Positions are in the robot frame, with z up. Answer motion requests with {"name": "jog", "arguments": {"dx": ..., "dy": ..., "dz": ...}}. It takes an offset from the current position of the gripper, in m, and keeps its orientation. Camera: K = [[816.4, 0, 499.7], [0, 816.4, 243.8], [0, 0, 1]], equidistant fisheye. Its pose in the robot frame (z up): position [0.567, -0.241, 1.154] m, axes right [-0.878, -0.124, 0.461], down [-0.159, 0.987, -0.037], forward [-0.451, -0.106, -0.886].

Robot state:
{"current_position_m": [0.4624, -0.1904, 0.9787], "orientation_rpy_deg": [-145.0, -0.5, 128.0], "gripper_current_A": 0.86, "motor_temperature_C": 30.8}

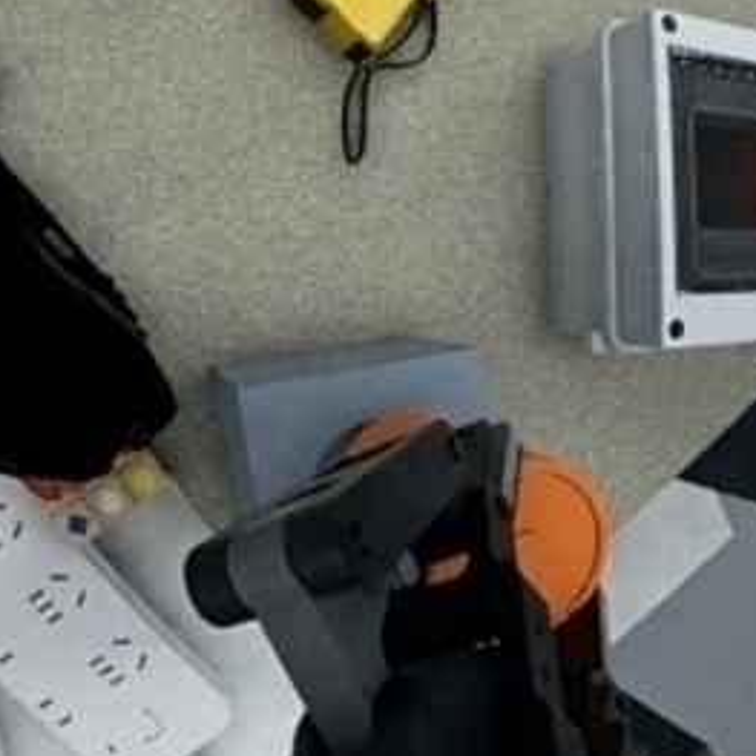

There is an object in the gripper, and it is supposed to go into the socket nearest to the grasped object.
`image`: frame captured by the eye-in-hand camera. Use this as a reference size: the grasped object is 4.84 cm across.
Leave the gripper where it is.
{"name": "jog", "arguments": {"dx": 0.0000, "dy": 0.0000, "dz": 0.0000}}

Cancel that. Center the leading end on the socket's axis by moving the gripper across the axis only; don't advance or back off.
{"name": "jog", "arguments": {"dx": -0.0010, "dy": 0.0099, "dz": 0.0000}}
